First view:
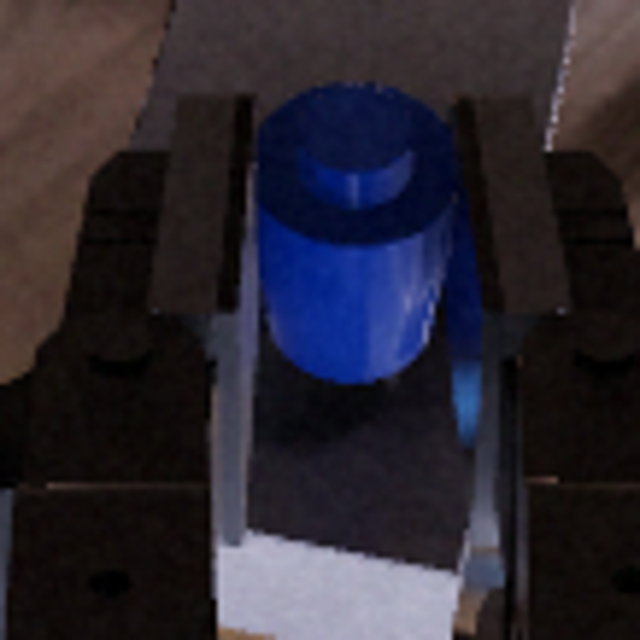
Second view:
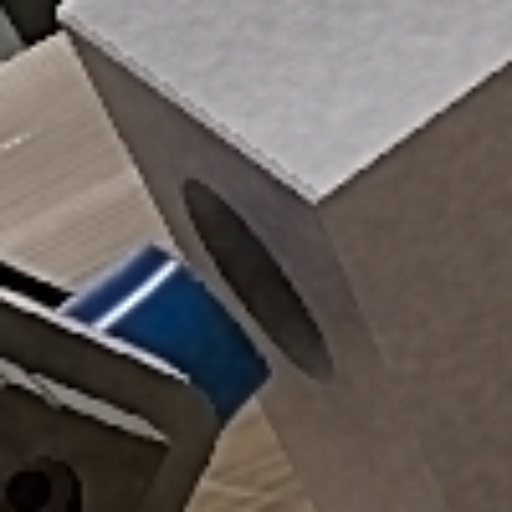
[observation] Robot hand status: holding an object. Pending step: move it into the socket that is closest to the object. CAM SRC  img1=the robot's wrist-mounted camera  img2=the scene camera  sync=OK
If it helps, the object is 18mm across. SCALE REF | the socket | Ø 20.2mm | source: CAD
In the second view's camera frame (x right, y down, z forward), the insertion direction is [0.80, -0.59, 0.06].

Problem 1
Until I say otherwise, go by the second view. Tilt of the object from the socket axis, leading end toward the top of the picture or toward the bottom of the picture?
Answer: up

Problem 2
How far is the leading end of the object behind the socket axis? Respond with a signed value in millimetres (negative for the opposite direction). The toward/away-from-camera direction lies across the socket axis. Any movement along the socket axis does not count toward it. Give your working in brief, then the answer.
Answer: The second view: leading end at (210, 308), socket at (256, 282)
The first view: leading end at (350, 315), socket at (295, 348)
Let g be the gap along the axis, d the offset away from the second view's camera, and s the offset downward in the second view
s ≈ -0.6 mm
In the second view it looks 4.3 mm out along the axis: 0.98 g + 0.21 d = 4.3
In the first view it looks 5.1 mm across the axis (right is positive): 0.9 d - 0.44 s = 5.1
Solving: g = 3.2 mm, d = 5.4 mm
So: 5.4
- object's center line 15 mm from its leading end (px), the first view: (353, 221)
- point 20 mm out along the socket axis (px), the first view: (295, 249)
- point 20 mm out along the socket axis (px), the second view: (55, 430)
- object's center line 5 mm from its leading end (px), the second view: (166, 349)
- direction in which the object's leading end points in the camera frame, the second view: [0.73, -0.68, -0.01]
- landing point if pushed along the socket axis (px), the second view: (241, 285)
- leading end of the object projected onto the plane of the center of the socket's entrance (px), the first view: (349, 330)

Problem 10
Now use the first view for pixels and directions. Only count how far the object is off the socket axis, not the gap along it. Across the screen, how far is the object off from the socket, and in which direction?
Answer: 5.0 mm to the right
